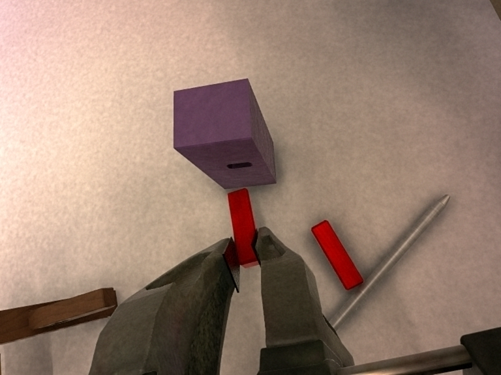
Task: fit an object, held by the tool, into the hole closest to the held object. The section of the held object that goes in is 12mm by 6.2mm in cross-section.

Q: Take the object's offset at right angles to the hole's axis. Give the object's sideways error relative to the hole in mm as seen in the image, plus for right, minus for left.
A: -2 mm
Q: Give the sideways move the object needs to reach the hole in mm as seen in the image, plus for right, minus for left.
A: +2 mm
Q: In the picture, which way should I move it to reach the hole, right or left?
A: right
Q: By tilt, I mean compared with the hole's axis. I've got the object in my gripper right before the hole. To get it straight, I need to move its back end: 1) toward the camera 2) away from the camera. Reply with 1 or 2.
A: 2
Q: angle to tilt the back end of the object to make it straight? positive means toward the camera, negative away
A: -14°
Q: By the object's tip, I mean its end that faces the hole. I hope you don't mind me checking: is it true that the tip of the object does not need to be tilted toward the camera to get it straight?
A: No
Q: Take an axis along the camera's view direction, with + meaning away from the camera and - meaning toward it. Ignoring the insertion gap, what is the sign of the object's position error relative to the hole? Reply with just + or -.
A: +
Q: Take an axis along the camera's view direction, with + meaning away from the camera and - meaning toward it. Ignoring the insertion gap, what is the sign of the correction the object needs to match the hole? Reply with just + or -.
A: -
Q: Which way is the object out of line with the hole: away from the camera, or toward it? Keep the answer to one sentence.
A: It is out of line away from the camera.
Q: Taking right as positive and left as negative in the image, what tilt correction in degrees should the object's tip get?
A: 8°
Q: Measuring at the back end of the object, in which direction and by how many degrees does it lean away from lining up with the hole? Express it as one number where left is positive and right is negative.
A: -8°
